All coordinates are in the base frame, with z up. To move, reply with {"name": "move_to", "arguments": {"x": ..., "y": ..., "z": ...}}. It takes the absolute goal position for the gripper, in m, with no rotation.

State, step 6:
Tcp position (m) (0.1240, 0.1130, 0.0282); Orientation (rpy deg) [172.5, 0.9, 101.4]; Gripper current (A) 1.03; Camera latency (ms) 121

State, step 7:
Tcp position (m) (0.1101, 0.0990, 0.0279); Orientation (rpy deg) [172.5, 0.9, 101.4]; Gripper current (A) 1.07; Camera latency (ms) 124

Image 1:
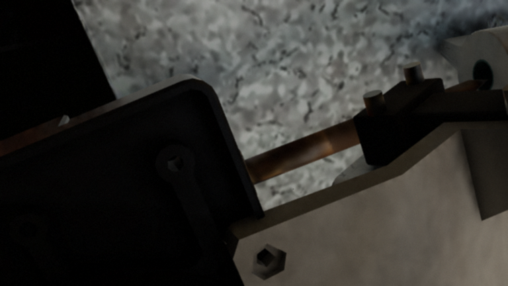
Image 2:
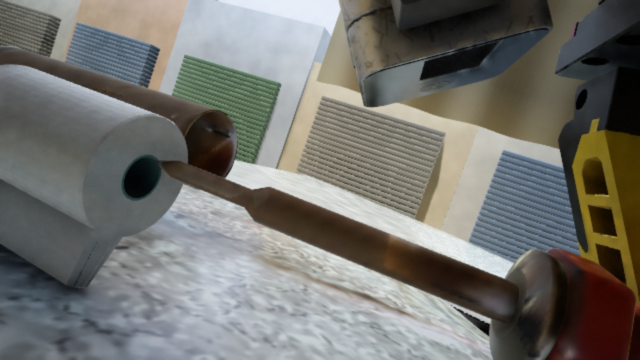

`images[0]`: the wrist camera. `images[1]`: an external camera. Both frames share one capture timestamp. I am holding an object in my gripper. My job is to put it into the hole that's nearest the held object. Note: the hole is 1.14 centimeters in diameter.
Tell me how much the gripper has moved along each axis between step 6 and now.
(-0.0139, -0.0140, -0.0003)
